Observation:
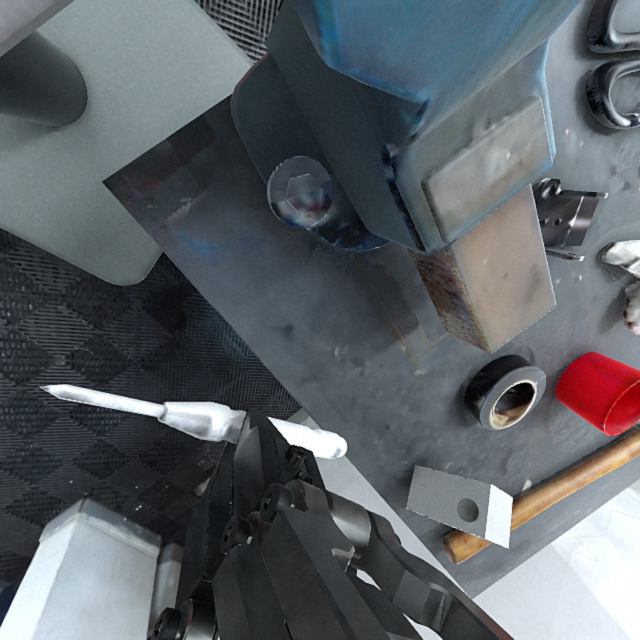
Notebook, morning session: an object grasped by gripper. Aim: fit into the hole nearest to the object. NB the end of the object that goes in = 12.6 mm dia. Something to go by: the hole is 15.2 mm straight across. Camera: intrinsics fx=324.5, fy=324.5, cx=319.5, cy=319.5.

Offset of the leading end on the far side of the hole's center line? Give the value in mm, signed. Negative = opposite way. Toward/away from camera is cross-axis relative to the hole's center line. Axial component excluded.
5

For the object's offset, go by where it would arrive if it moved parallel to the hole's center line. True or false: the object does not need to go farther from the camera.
True

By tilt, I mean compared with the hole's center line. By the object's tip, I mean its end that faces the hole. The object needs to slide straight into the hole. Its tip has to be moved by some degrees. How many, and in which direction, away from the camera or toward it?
11 degrees, toward the camera.

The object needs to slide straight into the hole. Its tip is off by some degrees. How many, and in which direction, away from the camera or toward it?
11 degrees, away from the camera.

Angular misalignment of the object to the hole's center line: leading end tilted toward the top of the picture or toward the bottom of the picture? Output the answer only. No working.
Up
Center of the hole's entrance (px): (467, 510)
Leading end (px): (340, 447)
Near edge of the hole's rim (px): (478, 515)
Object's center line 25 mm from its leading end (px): (309, 441)
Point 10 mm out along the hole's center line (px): (460, 506)
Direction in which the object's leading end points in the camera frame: [0.62, 0.38, 0.68]
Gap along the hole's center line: 130 mm
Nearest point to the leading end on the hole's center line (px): (347, 450)
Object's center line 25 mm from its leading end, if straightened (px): (306, 430)
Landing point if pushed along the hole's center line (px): (460, 506)
